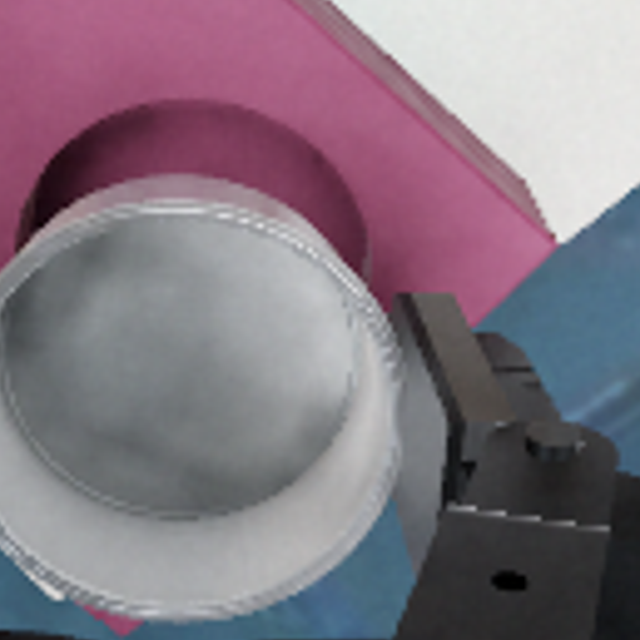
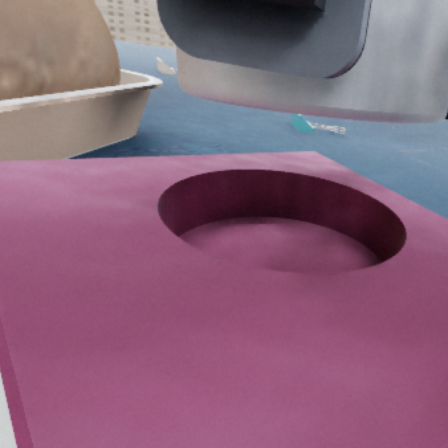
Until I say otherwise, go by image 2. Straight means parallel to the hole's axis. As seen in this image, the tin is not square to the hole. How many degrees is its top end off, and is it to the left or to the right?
4 degrees, to the left

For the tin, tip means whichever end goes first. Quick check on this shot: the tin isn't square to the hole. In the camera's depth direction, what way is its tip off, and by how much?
Toward the camera, 5°

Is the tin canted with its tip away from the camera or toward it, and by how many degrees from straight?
Tip toward the camera, 5°

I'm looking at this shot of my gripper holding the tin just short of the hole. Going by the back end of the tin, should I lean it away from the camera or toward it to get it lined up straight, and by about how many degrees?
Toward the camera, 5°

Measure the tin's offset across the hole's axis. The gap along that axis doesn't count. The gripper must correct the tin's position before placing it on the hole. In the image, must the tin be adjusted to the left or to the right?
To the left

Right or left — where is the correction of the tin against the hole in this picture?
Left

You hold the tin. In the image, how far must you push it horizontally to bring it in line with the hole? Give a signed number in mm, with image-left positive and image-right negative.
+3 mm
